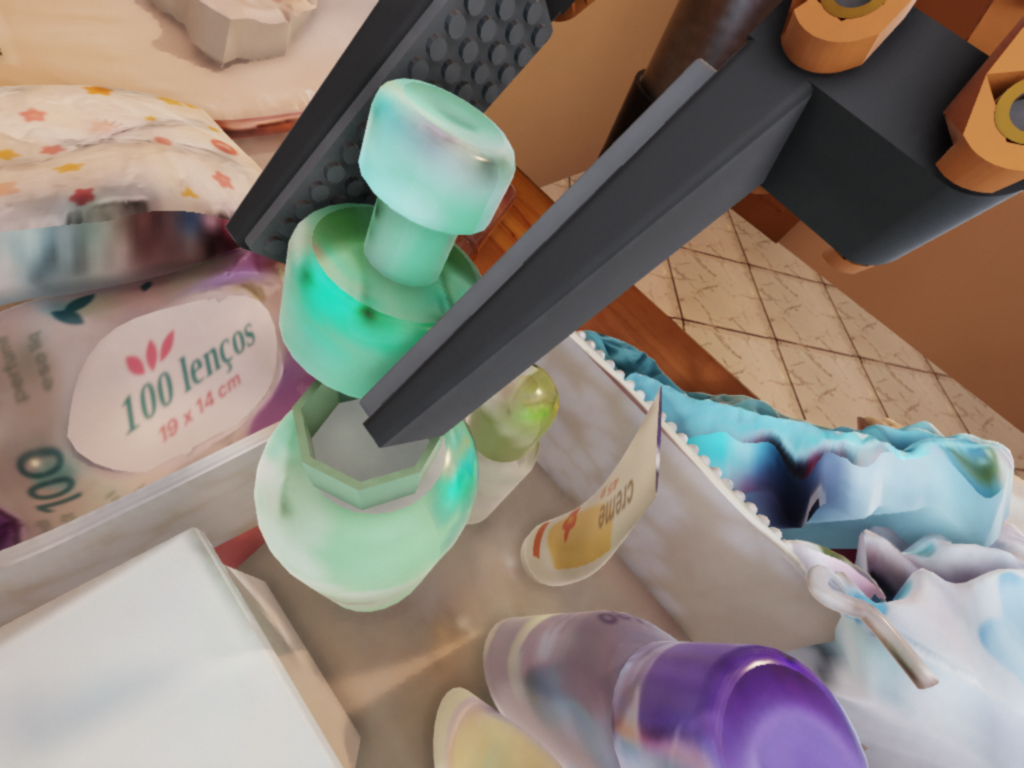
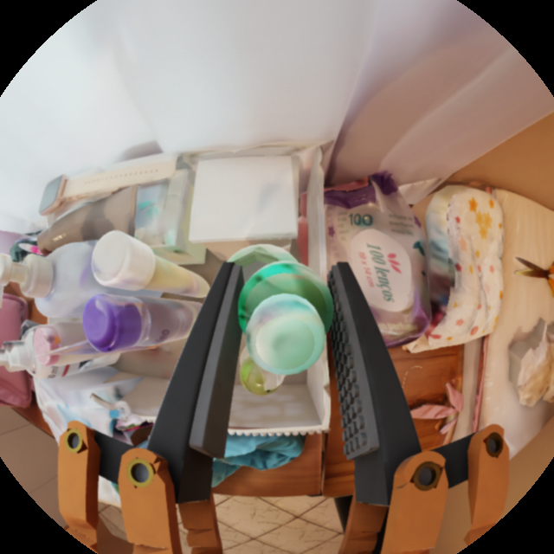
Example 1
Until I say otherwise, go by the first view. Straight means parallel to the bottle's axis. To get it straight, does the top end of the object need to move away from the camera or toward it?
Toward

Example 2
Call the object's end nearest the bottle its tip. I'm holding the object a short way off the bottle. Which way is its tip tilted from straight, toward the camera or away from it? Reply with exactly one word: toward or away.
toward

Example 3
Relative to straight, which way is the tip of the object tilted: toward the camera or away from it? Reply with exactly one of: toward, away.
toward

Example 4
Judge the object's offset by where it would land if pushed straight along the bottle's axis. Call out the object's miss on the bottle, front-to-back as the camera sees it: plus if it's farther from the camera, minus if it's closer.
+15.3 mm

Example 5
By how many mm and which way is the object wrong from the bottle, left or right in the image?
1.2 mm right

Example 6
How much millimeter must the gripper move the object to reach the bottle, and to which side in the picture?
1.2 mm to the left

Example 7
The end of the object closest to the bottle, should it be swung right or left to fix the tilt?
It should be swung right.

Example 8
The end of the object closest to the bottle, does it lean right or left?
It leans left.

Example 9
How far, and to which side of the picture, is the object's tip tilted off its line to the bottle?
14.1° to the left
